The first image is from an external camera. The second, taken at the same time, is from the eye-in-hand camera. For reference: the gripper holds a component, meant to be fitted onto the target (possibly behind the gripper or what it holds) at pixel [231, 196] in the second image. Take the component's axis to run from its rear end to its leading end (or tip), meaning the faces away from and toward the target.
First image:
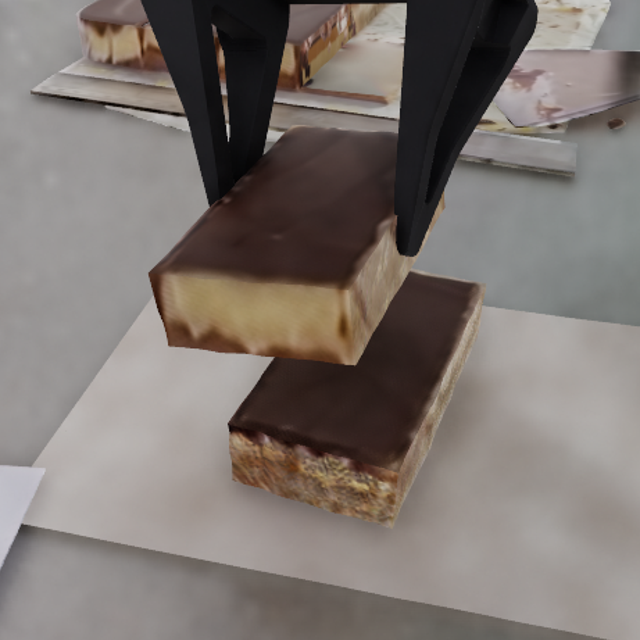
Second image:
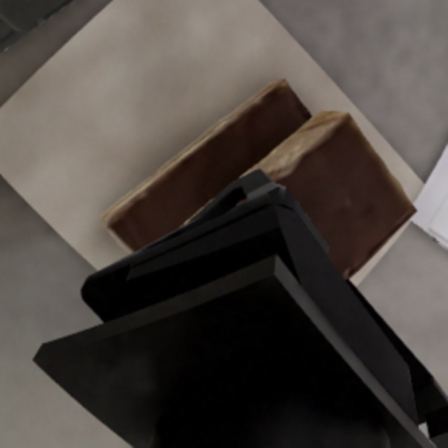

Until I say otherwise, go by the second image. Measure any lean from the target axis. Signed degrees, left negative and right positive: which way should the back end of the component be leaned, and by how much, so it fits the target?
-6°

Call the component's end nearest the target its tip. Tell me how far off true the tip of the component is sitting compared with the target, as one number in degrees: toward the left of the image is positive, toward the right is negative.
6°

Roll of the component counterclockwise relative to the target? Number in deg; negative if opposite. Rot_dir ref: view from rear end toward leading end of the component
0

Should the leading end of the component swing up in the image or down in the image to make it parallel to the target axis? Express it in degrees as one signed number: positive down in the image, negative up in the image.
4

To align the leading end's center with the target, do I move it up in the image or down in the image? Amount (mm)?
up, 10.4 mm

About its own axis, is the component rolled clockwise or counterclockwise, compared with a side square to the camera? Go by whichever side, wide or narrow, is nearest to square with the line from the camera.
clockwise

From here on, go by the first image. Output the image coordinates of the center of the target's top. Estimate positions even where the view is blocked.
(368, 344)

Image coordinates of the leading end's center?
(319, 268)

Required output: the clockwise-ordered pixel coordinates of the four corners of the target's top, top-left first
(349, 252), (485, 280), (394, 468), (223, 422)

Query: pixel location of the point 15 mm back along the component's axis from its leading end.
(314, 223)

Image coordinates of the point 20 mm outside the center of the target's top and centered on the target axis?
(371, 291)

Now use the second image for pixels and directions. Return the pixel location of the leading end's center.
(275, 229)

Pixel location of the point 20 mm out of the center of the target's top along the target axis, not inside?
(241, 203)

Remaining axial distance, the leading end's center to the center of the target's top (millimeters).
26.7 mm

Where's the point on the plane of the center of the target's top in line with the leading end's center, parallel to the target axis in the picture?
(258, 217)

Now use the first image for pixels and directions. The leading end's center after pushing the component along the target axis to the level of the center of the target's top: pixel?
(318, 340)

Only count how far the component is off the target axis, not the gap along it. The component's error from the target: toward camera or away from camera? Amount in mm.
Away from camera, 1.3 mm.

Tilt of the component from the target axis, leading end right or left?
right

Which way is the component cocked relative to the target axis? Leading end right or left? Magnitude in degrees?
right, 7°
